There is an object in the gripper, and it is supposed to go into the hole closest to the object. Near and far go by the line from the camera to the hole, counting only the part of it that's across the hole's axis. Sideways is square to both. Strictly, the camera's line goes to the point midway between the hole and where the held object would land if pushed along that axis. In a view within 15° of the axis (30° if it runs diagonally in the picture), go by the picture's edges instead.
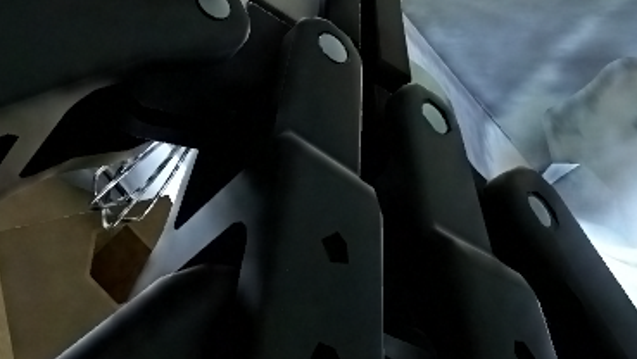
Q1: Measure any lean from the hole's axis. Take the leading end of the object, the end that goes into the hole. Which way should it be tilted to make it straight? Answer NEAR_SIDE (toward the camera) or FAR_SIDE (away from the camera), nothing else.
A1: NEAR_SIDE
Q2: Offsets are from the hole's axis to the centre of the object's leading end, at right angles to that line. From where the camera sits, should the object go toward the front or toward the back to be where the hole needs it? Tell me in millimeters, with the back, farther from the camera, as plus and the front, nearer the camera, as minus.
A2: -1.5 mm
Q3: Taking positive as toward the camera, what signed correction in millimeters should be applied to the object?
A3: +1.5 mm
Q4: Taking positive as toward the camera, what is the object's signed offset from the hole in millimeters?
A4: -1.5 mm
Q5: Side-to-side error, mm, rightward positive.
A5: -14.5 mm
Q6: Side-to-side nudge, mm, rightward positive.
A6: 14.5 mm
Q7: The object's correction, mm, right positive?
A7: 14.5 mm
